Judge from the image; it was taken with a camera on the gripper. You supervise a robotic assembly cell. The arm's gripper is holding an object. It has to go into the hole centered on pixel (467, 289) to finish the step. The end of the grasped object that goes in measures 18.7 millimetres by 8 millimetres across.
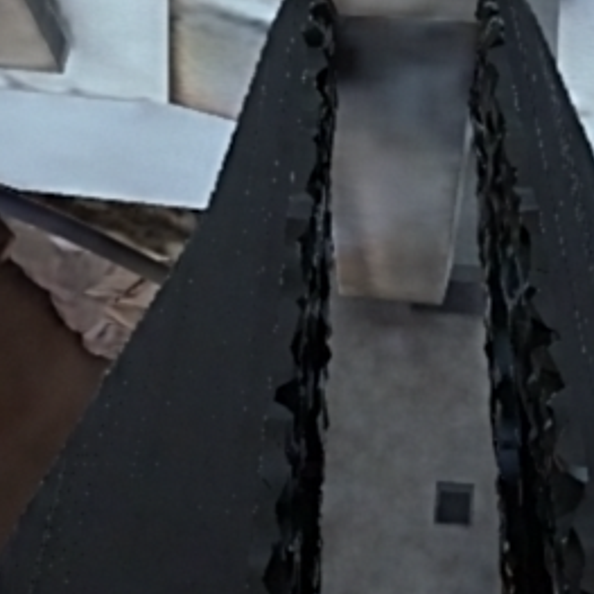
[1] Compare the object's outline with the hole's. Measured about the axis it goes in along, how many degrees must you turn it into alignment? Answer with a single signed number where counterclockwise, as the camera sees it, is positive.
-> +3 degrees
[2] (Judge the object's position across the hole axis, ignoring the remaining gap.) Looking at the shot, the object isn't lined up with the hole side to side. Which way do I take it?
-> Right
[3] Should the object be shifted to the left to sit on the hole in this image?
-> No
